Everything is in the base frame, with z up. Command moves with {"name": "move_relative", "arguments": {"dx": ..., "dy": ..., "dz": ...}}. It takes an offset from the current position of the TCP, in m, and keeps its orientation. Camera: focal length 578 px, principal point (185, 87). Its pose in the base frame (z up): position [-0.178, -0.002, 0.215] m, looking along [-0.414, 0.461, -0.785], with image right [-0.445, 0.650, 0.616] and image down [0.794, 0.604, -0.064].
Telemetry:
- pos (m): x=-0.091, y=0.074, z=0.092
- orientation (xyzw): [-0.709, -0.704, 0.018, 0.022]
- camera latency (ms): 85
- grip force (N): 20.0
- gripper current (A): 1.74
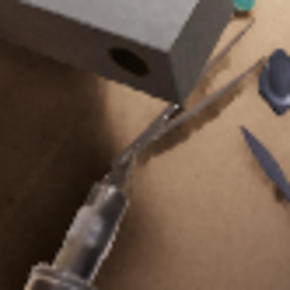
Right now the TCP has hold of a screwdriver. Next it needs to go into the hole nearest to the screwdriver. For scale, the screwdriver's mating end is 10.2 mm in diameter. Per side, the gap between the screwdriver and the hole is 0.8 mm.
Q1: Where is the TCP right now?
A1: x=-0.091, y=0.074, z=0.092
